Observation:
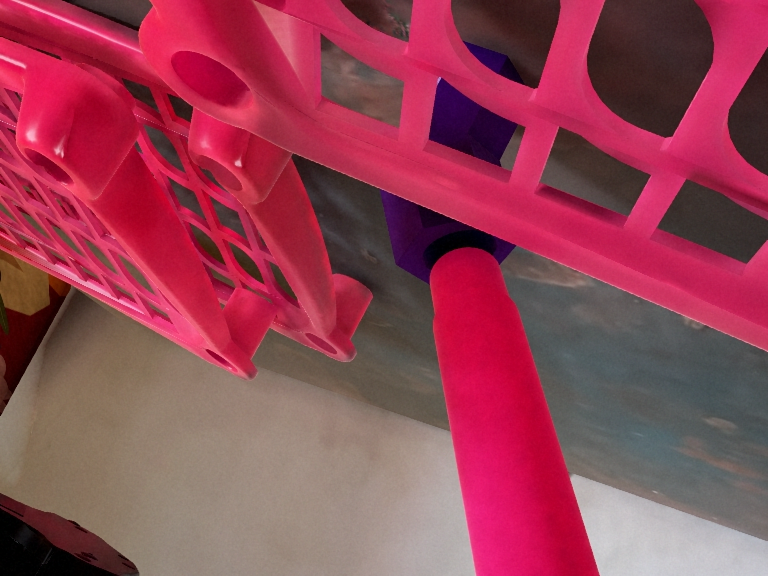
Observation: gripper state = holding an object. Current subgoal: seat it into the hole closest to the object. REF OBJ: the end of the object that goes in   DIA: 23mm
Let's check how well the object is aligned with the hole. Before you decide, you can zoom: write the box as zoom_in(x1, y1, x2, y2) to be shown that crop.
zoom_in(320, 180, 710, 570)
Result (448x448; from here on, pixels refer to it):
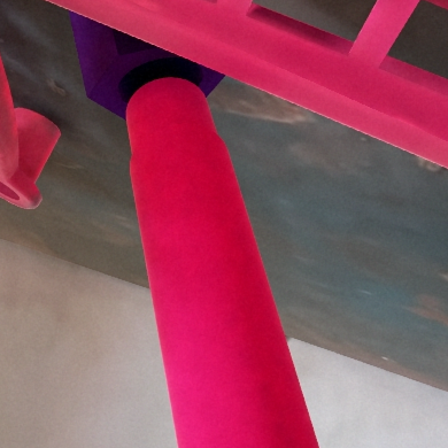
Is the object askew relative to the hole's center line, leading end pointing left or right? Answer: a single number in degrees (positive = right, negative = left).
0
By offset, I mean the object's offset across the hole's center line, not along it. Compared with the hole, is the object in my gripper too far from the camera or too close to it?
It's too far from the camera.
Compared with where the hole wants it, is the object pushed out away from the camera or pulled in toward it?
Pushed out
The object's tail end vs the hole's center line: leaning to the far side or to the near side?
Near side
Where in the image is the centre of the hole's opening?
(160, 83)
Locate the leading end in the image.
(166, 110)
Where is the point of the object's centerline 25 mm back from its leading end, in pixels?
(179, 165)
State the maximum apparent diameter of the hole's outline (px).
88
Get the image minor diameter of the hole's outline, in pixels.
46
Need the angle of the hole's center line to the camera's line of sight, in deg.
58
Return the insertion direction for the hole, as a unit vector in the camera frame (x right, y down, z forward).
[-0.17, -0.84, 0.51]
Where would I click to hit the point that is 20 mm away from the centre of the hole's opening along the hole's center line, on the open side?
(176, 144)
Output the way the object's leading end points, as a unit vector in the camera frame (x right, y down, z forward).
[-0.06, -0.58, 0.82]
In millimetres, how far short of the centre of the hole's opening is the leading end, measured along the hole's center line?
7 mm
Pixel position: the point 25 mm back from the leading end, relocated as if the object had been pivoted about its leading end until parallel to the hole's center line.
(186, 189)
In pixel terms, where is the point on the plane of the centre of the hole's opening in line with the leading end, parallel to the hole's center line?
(160, 88)
